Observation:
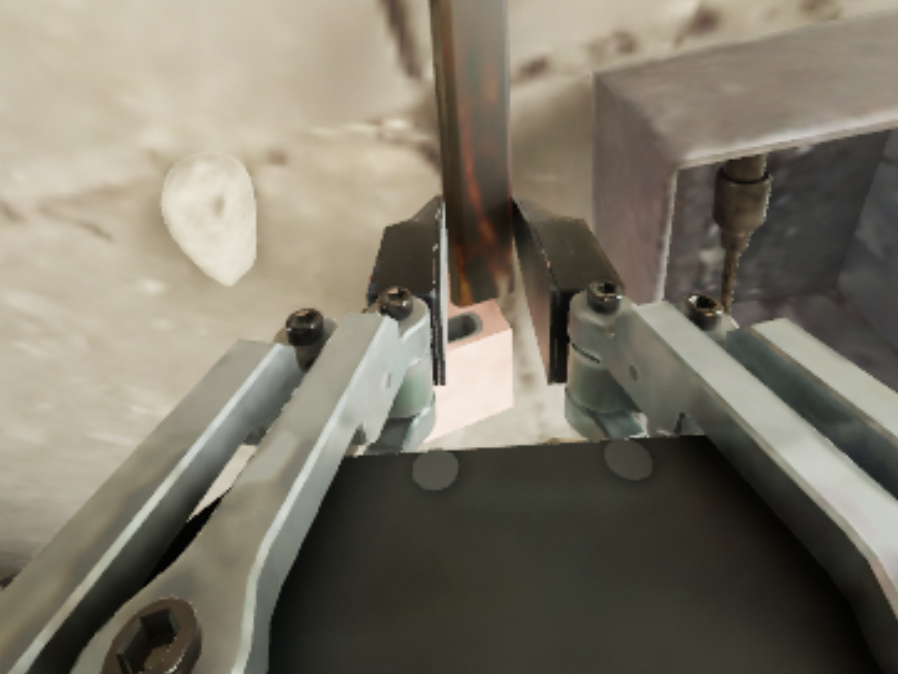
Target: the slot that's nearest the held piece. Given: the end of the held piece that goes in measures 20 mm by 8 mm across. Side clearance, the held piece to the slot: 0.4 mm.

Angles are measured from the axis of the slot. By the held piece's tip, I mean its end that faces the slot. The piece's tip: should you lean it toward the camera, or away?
away
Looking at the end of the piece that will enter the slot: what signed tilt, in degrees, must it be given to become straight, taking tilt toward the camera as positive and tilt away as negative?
-15°
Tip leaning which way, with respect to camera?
Toward the camera.
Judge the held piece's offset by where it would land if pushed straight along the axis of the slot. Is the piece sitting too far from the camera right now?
No
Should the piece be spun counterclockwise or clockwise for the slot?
Clockwise
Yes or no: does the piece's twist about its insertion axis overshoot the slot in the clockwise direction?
No
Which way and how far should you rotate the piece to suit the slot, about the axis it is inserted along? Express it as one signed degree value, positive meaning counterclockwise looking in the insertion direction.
-6°
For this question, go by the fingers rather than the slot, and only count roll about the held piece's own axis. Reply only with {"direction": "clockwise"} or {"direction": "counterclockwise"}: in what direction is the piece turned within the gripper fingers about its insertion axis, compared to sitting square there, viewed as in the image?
{"direction": "counterclockwise"}
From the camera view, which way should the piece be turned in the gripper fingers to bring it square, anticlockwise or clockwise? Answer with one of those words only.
clockwise
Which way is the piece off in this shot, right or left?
It's off to the right.
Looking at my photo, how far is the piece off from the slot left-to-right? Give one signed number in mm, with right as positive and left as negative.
+12.4 mm
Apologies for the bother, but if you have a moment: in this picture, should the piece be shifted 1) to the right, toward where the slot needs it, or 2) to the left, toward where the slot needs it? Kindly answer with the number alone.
2
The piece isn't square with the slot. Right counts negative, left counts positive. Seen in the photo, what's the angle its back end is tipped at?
-2°
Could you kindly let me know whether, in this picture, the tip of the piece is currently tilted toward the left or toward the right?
The tip is tilted toward the left.
